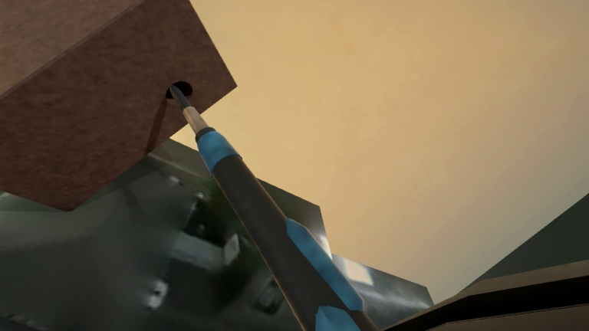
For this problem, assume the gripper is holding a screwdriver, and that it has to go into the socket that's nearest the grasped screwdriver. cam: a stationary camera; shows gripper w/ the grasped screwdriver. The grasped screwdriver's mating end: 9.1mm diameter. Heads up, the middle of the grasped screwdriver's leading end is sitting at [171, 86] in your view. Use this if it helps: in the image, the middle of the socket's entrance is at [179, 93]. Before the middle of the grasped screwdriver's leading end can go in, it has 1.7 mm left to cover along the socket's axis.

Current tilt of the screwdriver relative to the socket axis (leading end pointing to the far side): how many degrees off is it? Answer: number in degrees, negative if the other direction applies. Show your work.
If it were straight, the screwdriver would be seen about 42° from end-on
It's seen about 40° from end-on
Its tail end leans 42 - 40 = 2° to the near side, so its leading end points to the far side
So: 2

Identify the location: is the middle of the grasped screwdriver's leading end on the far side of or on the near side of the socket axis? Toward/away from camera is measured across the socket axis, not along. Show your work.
Leading end at [171, 86], socket at [179, 93]
Gap along the axis ≈ 1.7 mm
Pushed straight in, it lands at [169, 84]
Its miss has a component of 12.9 px to the near side
Scale that way ≈ 1.97 px/mm
Offset = 12.9 / 1.97 = 6.5 mm
So: Near side
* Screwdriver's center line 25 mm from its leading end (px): [199, 126]
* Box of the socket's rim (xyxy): [165, 81, 192, 104]
